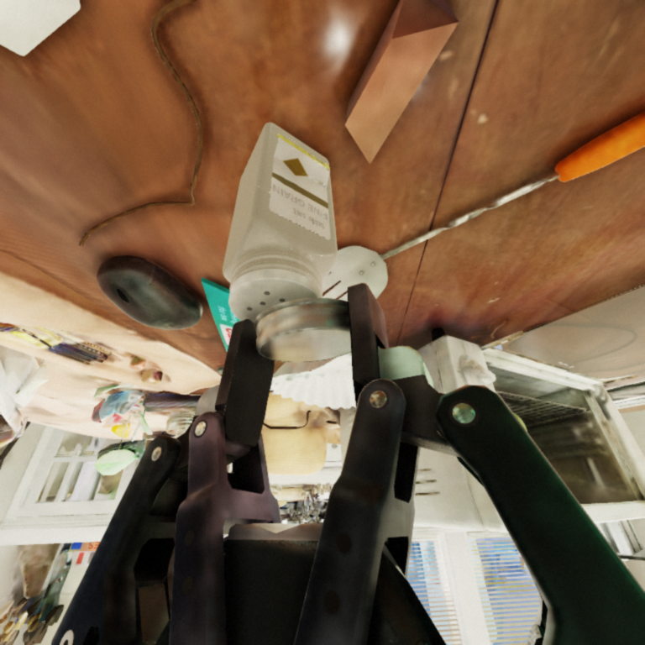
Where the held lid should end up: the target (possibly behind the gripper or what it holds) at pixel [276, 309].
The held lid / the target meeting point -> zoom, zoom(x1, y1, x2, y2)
zoom(160, 200, 410, 450)
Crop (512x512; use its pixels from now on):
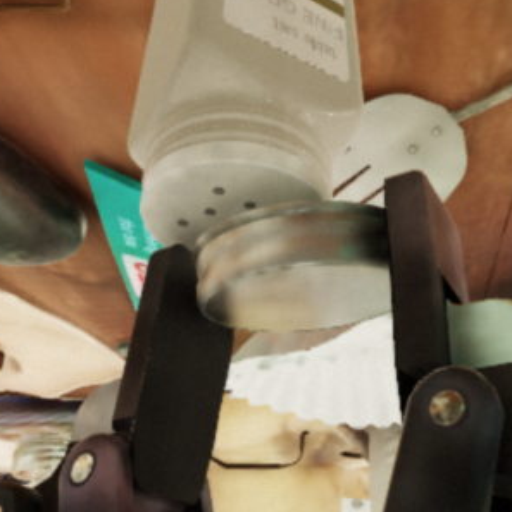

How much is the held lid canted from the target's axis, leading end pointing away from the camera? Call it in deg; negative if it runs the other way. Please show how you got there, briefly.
If it were straight, the held lid would be seen about 58° from end-on
It's seen about 68° from end-on
Its rear end leans 68 - 58 = 10° away from the camera, so its leading end points toward the camera
Answer: -10

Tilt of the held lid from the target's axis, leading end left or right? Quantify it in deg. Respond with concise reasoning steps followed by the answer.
Leading end at [306, 250]
10 mm back along its center line: [310, 297]
If it were straight, that would be at [306, 294]
The difference has a component of 4.5 px right
At about 5.19 px/mm, that's 4.5 / 5.19 = 0.9 mm
Its rear end leans asin(0.9 / 10) = 5° that way, so its leading end points left
Answer: Left, 5°

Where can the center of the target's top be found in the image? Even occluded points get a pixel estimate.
[237, 223]

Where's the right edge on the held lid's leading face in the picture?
[414, 244]

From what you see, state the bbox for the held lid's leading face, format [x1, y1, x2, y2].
[192, 198, 416, 287]

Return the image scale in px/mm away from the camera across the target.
2.7

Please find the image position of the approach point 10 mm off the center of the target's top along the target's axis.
[235, 265]

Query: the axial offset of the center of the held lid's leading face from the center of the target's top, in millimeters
6.8 mm

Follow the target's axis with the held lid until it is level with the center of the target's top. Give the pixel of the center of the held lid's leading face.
[305, 222]
